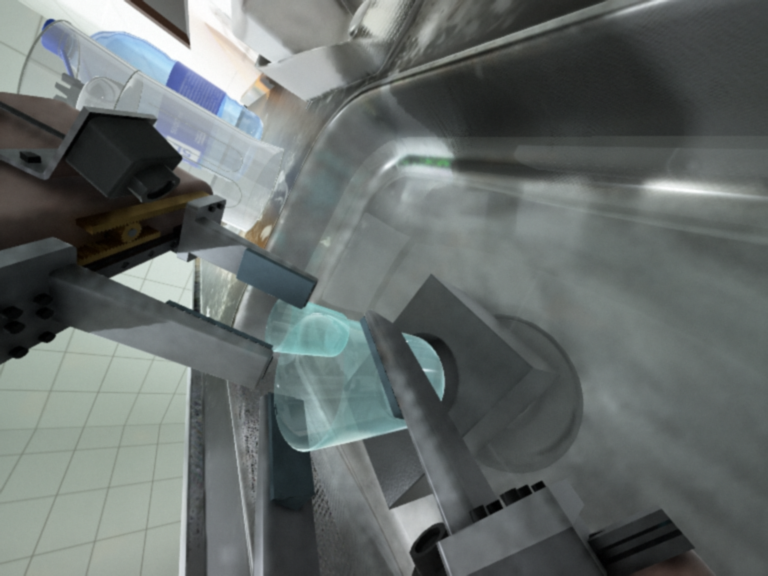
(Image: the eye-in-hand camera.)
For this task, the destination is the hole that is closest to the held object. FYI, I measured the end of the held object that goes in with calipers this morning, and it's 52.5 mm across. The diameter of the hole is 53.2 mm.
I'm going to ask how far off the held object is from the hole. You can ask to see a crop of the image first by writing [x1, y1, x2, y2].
[250, 200, 500, 450]
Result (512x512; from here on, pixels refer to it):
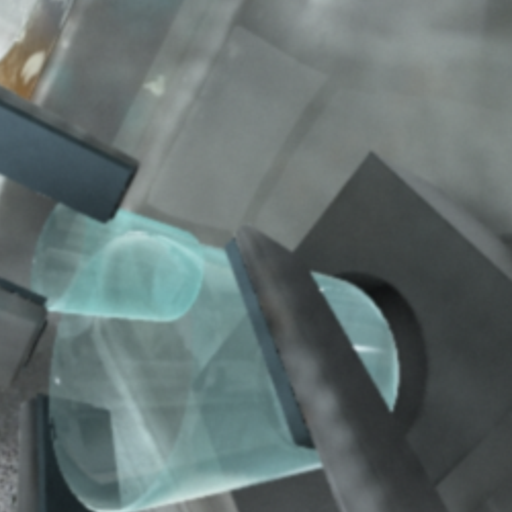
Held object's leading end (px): (327, 365)
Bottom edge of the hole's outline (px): (340, 461)
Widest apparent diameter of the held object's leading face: 179 px
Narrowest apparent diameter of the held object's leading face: 134 px
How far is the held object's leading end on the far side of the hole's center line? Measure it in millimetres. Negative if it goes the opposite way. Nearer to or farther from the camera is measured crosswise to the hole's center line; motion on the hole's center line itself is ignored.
4.0
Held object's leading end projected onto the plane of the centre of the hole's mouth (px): (335, 366)
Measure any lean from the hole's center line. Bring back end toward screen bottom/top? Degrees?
Toward screen top, 3°
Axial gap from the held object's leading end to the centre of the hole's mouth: 3.9 mm
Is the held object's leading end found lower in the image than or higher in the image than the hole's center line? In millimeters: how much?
Lower, 1.9 mm
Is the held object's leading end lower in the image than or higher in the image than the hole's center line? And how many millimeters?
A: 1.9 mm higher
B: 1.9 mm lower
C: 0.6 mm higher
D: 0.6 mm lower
B
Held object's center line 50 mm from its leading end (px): (193, 363)
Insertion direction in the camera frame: [0.70, 0.29, 0.65]
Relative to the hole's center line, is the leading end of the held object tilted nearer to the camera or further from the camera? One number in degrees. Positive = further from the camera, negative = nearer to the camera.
1
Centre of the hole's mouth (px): (346, 361)
